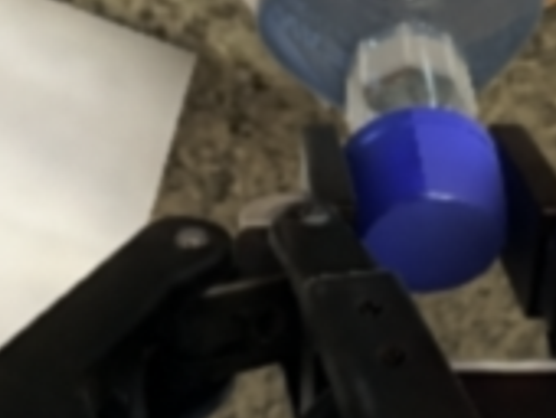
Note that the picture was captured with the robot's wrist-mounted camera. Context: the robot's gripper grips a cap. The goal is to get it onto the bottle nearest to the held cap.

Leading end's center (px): (414, 165)
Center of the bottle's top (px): (411, 116)
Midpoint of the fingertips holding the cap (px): (408, 169)
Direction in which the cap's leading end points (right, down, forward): [-0.01, -0.62, 0.79]
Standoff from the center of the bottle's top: 6.5 mm
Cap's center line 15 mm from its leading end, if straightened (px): (419, 212)
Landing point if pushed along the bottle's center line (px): (412, 147)
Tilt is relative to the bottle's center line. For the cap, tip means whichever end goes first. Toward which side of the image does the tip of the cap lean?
Left
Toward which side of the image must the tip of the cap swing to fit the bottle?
Right
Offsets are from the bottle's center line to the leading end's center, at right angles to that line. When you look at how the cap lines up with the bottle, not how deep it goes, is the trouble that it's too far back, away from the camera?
Yes
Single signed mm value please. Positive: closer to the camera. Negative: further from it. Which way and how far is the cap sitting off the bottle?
-7.4
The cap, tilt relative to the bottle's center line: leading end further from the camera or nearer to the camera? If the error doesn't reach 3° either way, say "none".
Nearer
